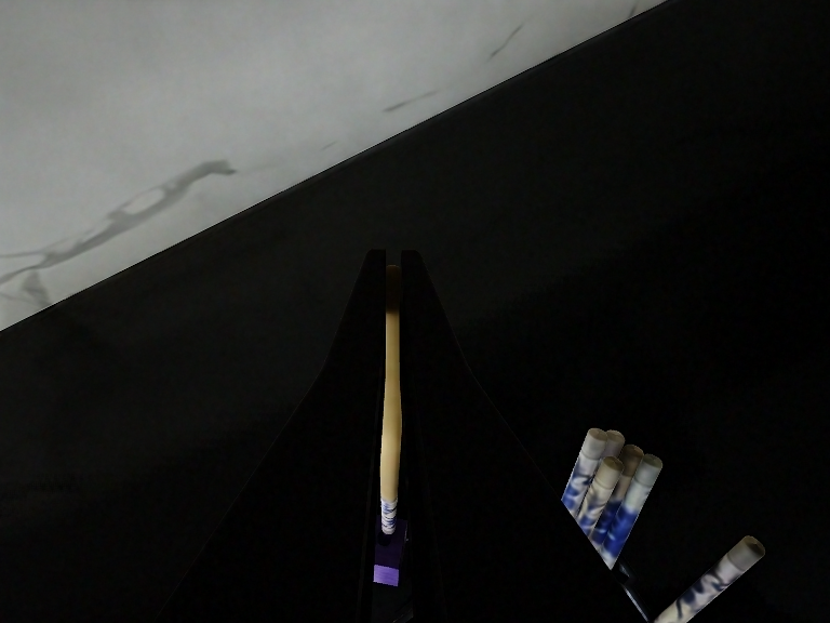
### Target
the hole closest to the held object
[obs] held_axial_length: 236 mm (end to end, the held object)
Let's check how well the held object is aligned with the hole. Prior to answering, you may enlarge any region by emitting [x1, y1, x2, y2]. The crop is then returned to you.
[330, 480, 440, 590]
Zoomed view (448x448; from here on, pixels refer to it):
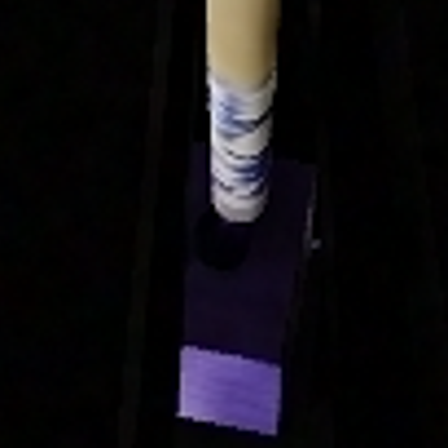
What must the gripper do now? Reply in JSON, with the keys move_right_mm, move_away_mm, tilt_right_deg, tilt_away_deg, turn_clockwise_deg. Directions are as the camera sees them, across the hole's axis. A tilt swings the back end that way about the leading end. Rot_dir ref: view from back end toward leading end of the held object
{"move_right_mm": -2.6, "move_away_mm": -4.8, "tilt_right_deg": 0, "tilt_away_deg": 5, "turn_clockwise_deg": 0}
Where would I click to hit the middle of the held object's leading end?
(240, 194)
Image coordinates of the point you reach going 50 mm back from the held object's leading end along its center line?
(242, 106)
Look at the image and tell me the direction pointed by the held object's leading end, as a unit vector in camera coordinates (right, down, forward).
[-0.04, 0.53, 0.85]
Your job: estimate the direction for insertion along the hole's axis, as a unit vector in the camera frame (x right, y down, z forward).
[-0.03, 0.60, 0.80]
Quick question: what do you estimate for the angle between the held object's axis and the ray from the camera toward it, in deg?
11 degrees
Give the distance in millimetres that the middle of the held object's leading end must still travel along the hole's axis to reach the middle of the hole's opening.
Hard to tell from nearly end-on: about 0 to 28 mm. A side view would help.
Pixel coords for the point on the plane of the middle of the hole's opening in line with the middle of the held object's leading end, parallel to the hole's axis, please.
(240, 199)
